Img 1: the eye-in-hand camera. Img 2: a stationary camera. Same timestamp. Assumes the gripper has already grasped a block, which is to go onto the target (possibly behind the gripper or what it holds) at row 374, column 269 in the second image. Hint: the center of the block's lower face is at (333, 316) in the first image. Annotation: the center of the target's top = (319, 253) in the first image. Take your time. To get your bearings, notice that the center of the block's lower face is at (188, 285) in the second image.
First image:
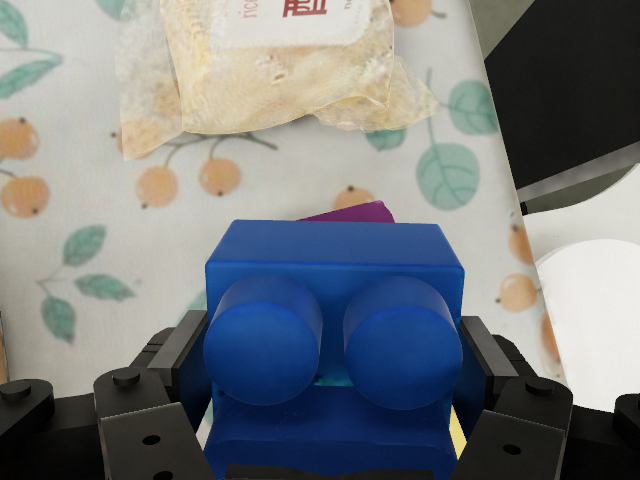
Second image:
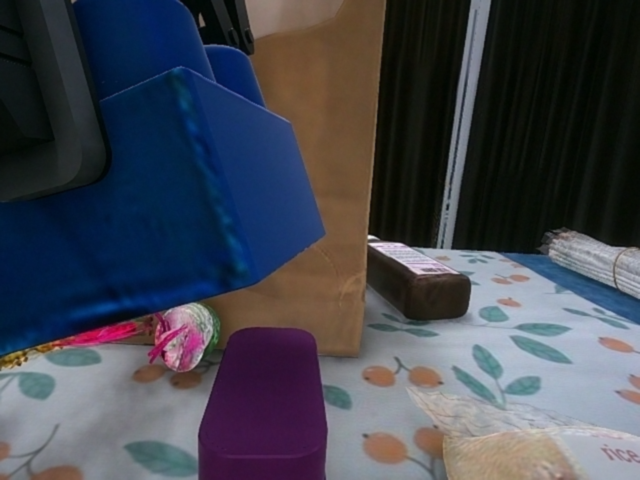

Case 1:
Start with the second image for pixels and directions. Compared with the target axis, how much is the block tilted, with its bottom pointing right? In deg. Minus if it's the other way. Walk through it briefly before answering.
Bottom at (188, 285)
50 mm back along its center line: (120, 89)
If it were straight, that would be at (186, 72)
The difference has a component of 74.8 px left
At about 4.61 px/mm, that's 74.8 / 4.61 = 16.2 mm
Its top leans asin(16.2 / 50) = 19° that way, so its bottom points right
So: +19
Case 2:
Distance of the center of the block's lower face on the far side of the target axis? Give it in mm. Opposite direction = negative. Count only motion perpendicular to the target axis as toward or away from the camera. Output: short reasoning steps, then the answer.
Bottom at (188, 285), target at (269, 374)
Gap along the axis ≈ 23.4 mm
Pushed straight on, it lands at (189, 369)
Its miss has a component of 8.8 px away from the camera
Scale that way ≈ 2.03 px/mm
Offset = 8.8 / 2.03 = 4.3 mm
So: +4.3
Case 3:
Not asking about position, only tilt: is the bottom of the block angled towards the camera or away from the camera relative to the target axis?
towards
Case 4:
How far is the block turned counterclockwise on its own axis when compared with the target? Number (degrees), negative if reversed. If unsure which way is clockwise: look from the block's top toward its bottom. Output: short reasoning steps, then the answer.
Across its bottom, its midline runs from (88, 314) to (303, 251)
Matched to the target, that would run from (67, 323) to (307, 247)
So it's rolled about 15° clockwise
So: -15
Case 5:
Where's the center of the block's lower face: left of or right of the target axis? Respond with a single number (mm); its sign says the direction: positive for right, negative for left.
-20.6
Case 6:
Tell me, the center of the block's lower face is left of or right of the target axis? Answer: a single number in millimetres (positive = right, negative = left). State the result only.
-20.6
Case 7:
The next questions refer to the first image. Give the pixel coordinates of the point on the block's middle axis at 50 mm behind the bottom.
(330, 412)
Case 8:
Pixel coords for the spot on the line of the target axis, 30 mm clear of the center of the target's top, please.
(322, 249)
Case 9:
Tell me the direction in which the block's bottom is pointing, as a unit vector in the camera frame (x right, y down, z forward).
[0.03, -0.32, 0.95]
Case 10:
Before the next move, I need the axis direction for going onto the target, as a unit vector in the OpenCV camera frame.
[-0.03, 0.06, 1.00]
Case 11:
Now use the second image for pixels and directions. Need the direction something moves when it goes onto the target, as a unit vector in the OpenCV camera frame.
[-0.06, 0.97, 0.22]
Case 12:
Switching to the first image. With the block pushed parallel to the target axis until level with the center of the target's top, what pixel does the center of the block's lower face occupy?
(329, 311)
